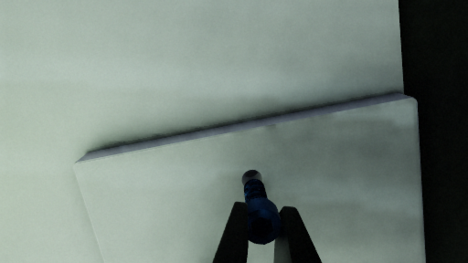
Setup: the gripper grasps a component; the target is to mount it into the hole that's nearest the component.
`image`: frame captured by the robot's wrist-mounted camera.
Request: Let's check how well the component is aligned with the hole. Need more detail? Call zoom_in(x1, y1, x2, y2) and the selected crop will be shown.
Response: zoom_in(200, 120, 310, 230)
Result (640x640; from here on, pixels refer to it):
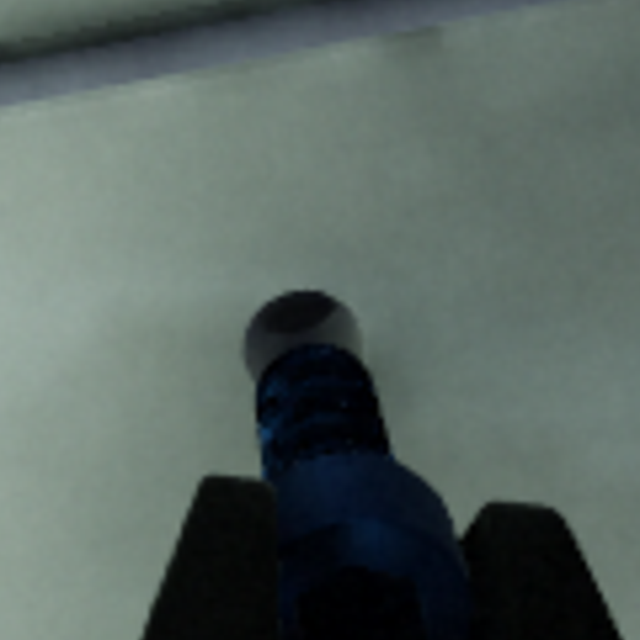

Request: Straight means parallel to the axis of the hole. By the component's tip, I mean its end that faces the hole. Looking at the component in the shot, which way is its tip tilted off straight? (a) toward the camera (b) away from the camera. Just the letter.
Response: a

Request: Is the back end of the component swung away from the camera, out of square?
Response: Yes

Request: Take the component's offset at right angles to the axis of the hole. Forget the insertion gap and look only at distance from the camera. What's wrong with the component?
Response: Too close to the camera.
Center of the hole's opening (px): [304, 347]
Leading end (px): [314, 394]
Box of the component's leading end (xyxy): [253, 339, 374, 449]
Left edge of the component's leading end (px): [254, 408]
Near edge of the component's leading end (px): [301, 340]
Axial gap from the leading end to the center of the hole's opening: 17 mm
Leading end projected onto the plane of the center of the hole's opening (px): [293, 306]
